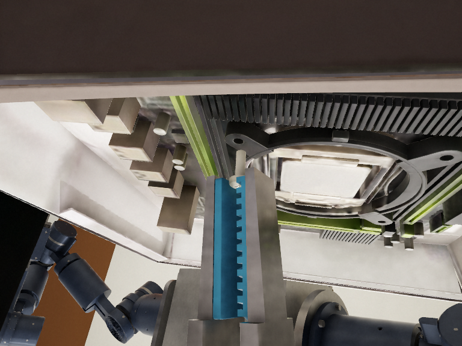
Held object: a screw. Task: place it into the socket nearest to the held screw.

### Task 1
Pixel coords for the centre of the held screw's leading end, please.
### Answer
(241, 151)
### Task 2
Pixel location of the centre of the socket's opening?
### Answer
(238, 141)
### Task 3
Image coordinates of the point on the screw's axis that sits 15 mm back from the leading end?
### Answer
(239, 186)
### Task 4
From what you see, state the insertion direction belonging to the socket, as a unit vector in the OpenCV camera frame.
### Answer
[0.16, -0.89, 0.42]
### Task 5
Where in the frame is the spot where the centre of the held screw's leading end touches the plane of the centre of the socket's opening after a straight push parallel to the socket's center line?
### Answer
(243, 139)
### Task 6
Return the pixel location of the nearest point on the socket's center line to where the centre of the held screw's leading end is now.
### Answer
(236, 153)
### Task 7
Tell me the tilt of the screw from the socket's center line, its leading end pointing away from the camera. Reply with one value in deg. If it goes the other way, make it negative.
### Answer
0
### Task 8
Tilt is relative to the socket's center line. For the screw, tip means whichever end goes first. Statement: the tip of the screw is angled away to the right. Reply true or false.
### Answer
false
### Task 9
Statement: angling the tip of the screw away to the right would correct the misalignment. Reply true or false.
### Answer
true
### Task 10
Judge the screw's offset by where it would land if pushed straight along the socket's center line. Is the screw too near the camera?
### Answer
Yes
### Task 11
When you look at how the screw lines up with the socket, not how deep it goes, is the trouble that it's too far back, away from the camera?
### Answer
No
